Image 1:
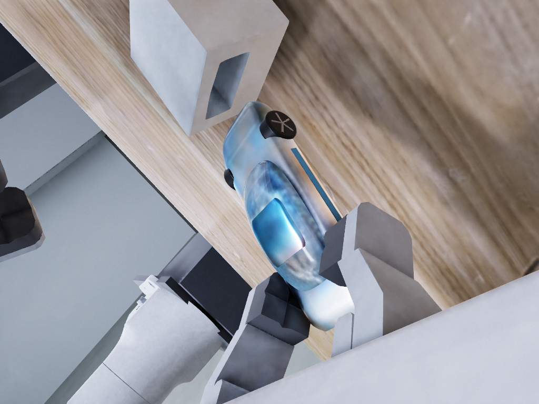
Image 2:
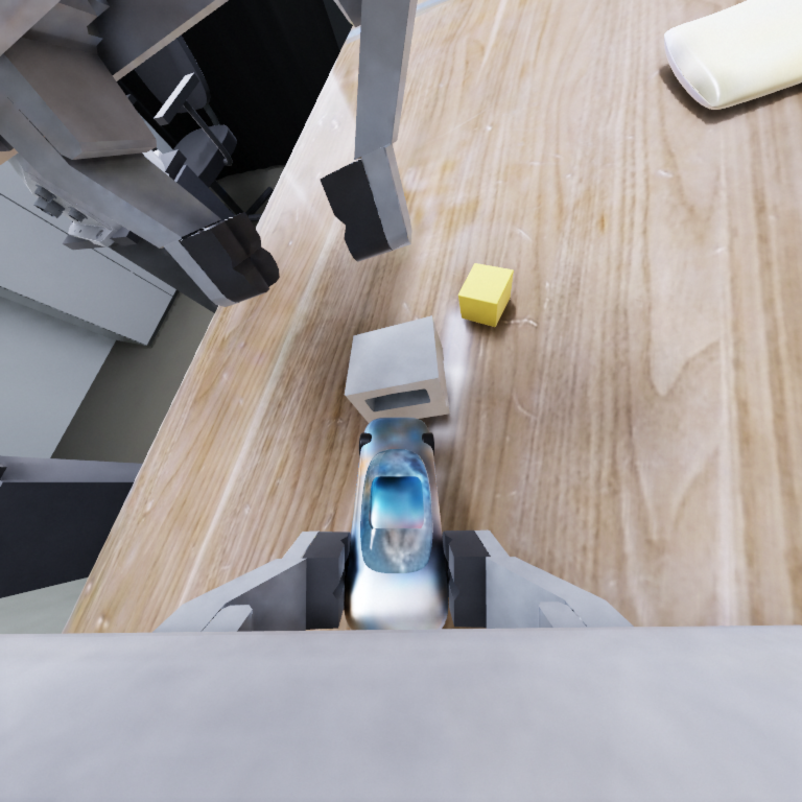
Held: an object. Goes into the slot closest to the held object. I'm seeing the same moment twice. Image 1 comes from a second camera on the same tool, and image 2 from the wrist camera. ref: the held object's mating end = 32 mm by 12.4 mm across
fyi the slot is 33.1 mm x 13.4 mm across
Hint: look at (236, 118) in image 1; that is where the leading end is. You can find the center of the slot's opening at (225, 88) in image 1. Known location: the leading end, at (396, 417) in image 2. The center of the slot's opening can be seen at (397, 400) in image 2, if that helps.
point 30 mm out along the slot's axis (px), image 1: (273, 152)

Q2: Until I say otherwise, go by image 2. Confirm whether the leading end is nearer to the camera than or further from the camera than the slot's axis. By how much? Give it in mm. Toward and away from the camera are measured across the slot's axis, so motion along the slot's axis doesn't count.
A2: 4.4 mm nearer

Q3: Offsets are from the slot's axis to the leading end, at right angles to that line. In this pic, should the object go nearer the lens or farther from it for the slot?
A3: Farther

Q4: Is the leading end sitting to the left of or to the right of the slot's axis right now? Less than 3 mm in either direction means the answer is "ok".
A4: ok
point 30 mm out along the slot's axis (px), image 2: (396, 455)
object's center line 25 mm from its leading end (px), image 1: (271, 175)
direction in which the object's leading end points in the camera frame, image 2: [-0.01, -0.73, 0.69]

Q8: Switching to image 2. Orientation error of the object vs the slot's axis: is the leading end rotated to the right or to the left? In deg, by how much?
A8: 0°
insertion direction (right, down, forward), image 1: [-0.58, -0.79, 0.16]
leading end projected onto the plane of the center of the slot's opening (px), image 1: (216, 90)
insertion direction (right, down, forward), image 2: [0.00, -0.83, 0.56]
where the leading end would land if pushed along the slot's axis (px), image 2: (397, 395)

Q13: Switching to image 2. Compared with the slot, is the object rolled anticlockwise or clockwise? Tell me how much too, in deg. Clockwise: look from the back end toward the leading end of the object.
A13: 18° clockwise
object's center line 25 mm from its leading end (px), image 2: (396, 464)

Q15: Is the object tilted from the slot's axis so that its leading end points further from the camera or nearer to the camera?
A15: further

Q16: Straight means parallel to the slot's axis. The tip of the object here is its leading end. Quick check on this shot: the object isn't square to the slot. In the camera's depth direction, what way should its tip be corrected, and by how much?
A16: Toward the camera, 9°

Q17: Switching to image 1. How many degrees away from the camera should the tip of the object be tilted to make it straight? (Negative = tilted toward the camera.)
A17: -7°

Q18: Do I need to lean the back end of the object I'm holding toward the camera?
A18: No.

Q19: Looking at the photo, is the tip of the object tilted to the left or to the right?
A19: To the right.

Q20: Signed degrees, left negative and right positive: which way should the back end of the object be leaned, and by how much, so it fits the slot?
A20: +5°
